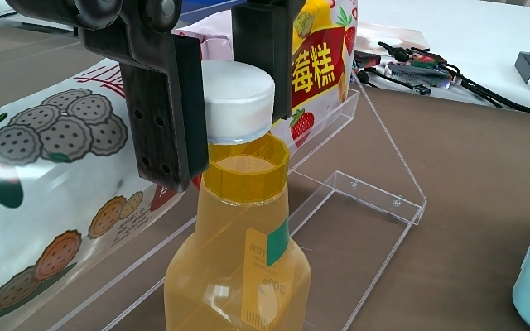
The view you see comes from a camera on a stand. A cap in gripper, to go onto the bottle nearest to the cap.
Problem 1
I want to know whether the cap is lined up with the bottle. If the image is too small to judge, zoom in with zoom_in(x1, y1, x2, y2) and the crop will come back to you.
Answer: zoom_in(120, 70, 320, 270)
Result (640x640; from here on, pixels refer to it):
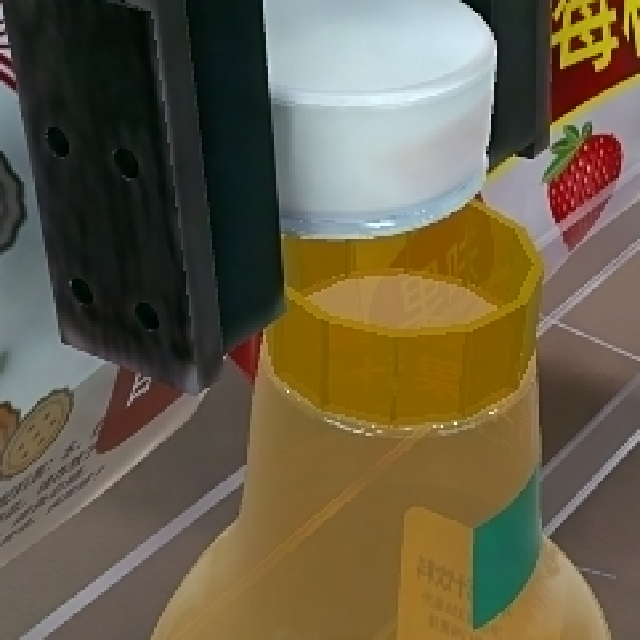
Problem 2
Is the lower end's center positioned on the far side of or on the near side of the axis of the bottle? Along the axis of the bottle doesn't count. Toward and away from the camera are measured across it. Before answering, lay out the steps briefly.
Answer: Lower end at (325, 156), bottle at (404, 255)
Gap along the axis ≈ 7.5 mm
Pushed straight on, it lands at (324, 210)
Its miss has a component of 42.7 px to the far side
Scale that way ≈ 4.32 px/mm
Offset = 42.7 / 4.32 = 9.9 mm
So: Far side
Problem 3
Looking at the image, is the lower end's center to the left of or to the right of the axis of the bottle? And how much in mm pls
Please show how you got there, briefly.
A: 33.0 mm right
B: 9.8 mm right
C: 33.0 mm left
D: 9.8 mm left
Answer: Lower end at (325, 156), bottle at (404, 255)
Gap along the axis ≈ 7.5 mm
Pushed straight on, it lands at (324, 210)
Its miss has a component of 81.1 px left
Scale that way ≈ 8.3 px/mm
Offset = 81.1 / 8.3 = 9.8 mm
So: D
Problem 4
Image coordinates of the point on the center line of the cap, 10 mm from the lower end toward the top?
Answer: (328, 80)
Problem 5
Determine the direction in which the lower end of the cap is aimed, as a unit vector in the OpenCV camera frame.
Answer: [-0.09, 0.83, 0.56]
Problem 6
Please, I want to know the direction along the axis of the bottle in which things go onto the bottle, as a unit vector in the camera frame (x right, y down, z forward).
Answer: [-0.07, 0.83, 0.56]
